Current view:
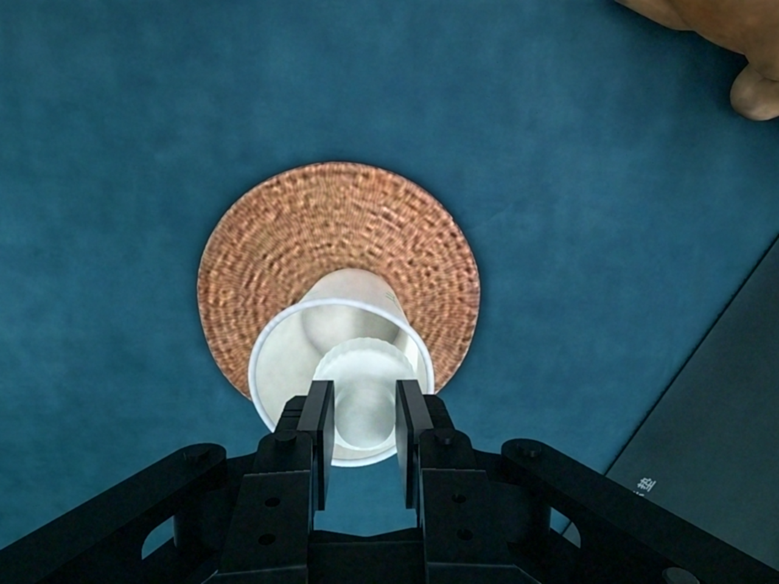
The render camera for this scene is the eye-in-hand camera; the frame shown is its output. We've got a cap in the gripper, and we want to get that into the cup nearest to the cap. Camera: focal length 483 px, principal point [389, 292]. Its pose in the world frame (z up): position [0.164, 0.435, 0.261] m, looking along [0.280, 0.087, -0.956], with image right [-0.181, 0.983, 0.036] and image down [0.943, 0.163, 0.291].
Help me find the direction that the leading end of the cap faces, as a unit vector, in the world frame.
[0.11, 0.00, -0.99]
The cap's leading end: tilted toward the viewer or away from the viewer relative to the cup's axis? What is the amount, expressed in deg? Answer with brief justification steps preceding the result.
Leading end at [364, 387]
30 mm back along its center line: [365, 423]
If it were straight, that would be at [363, 433]
The difference has a component of 9.6 px toward the viewer
At about 2.82 px/mm, that's 9.6 / 2.82 = 3.4 mm
Its rear end leans asin(3.4 / 30) = 7° that way, so its leading end points away from the viewer
Final answer: 7° away
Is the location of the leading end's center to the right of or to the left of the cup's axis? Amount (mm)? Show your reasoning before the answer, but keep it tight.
Leading end at [364, 387], cup at [340, 387]
Gap along the axis ≈ 8.5 mm
Pushed straight in, it lands at [365, 376]
Its miss has a component of 23.4 px to the right
Scale that way ≈ 2.58 px/mm
Offset = 23.4 / 2.58 = 9.1 mm
Final answer: 9.1 mm right
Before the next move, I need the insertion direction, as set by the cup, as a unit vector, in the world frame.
[0.00, 0.00, -1.00]
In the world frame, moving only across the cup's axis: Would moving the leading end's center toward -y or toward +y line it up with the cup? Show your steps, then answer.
Move to the right ≈ -9.1 mm, along [-0.09, 1.00, 0.00]
Move away from the viewer ≈ 5.3 mm, along [1.00, 0.09, 0.00]
y: -9.1 × 1.0 + 5.3 × 0.09 = -8.6 mm
Final answer: -y
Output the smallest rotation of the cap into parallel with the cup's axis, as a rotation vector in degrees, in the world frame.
[0, 7, 0]
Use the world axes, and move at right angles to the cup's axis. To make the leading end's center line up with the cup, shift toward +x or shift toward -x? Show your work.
Move to the right ≈ -9.1 mm, along [-0.09, 1.00, 0.00]
Move away from the viewer ≈ 5.3 mm, along [1.00, 0.09, 0.00]
x: -9.1 × -0.09 + 5.3 × 1.0 = 6.1 mm
Final answer: +x
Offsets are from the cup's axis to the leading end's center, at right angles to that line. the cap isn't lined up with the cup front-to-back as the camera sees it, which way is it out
forward, toward the camera
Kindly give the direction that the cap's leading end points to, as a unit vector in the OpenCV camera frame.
[-0.05, -0.18, 0.98]
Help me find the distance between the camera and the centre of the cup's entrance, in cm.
19.3 cm
